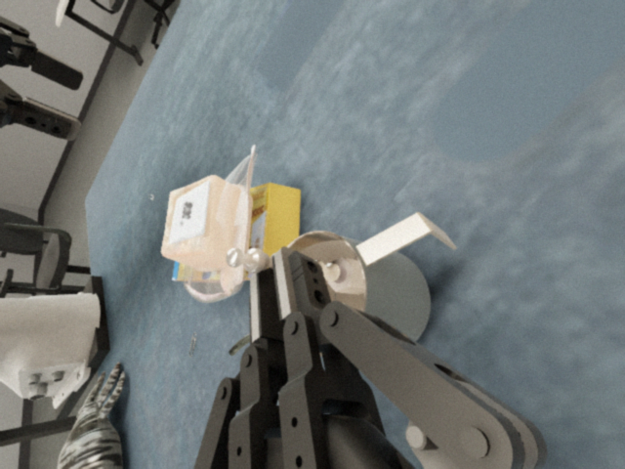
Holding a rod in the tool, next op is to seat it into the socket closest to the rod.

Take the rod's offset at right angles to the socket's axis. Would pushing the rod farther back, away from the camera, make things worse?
No
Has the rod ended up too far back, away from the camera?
No
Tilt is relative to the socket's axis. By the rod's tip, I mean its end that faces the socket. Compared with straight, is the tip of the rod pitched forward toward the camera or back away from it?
The tip is pitched back away from the camera.
